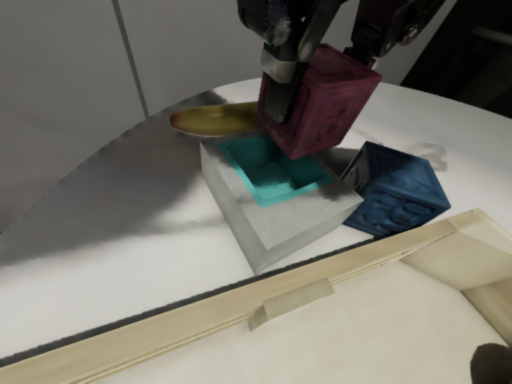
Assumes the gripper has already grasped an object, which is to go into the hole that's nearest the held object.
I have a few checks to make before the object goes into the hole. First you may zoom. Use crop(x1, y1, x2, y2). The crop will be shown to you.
crop(200, 20, 440, 260)
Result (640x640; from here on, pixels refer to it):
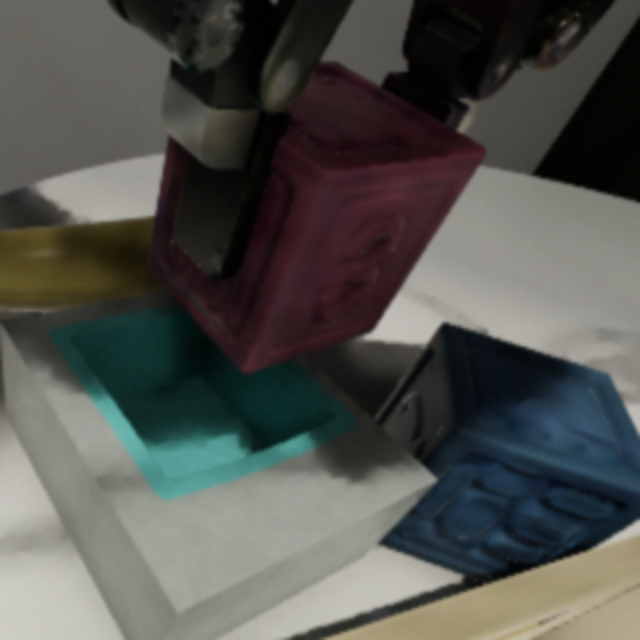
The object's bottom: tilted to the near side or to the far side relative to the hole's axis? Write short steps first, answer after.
If it were straight, the object would be seen about 61° from end-on
It's seen about 57° from end-on
Its rear end leans 61 - 57 = 4° to the near side, so its bottom points to the far side
Answer: far side
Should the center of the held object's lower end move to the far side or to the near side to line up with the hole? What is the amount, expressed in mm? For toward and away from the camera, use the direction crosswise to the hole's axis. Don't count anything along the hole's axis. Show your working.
Bottom at (258, 300), hole at (202, 377)
Gap along the axis ≈ 9.7 mm
Pushed straight in, it lands at (248, 326)
Its miss has a component of 62.8 px to the far side
Scale that way ≈ 1.91 px/mm
Offset = 62.8 / 1.91 = 32.9 mm
Answer: near side, 32.9 mm
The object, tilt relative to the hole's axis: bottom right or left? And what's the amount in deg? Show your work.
Bottom at (258, 300)
50 mm back along its center line: (327, 121)
If it were straight, that would be at (325, 116)
The difference has a component of 3.5 px right
At about 4.26 px/mm, that's 3.5 / 4.26 = 0.8 mm
Its rear end leans asin(0.8 / 50) = 1° that way, so its bottom points left
Answer: left, 1°
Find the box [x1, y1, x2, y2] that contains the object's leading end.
[144, 241, 373, 379]
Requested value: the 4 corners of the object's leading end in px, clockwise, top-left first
(144, 267), (269, 241), (373, 334), (242, 379)
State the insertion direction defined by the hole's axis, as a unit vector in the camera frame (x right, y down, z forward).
[-0.16, 0.64, 0.75]
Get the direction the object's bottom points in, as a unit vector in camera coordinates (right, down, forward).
[-0.16, 0.59, 0.79]
